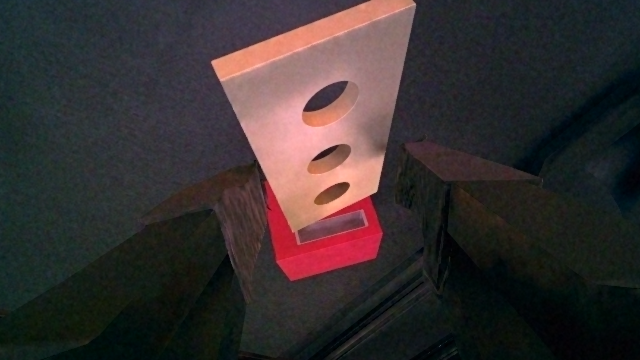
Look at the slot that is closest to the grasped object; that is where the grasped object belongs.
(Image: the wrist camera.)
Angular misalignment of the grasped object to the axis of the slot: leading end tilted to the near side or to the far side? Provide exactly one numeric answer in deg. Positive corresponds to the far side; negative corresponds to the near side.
+1

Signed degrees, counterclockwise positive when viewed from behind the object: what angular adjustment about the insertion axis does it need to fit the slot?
-12

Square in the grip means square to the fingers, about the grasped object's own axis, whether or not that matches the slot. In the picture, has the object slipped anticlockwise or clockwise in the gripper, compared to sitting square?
anticlockwise

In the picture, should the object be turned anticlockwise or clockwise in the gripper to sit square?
clockwise

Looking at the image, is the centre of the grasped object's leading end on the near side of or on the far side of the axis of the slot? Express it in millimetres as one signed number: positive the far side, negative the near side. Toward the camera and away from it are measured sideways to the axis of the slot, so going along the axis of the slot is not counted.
-18.4

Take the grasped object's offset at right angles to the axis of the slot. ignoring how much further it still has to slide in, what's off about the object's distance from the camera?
it's too close
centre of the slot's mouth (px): [330, 226]
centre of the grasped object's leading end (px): [332, 206]
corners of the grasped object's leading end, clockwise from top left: [287, 221], [371, 181], [377, 191], [292, 233]
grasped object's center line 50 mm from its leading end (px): [325, 115]
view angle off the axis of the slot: 19 deg
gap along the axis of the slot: 73.8 mm
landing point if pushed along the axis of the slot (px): [338, 261]
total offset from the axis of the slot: 18.4 mm
